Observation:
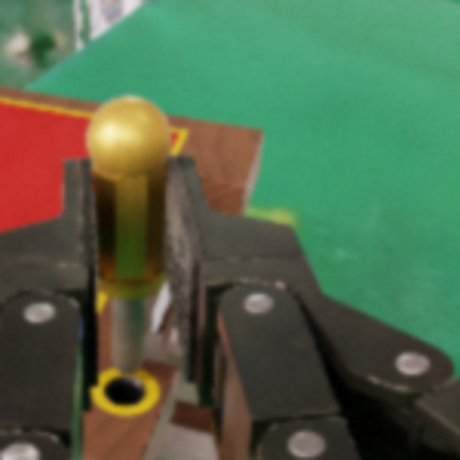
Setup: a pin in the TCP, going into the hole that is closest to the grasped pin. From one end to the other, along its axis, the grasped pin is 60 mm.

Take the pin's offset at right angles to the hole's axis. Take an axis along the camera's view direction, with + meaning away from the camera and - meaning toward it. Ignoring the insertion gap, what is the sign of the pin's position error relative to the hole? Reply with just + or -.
+
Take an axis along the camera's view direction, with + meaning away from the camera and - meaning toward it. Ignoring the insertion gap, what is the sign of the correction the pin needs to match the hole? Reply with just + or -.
-
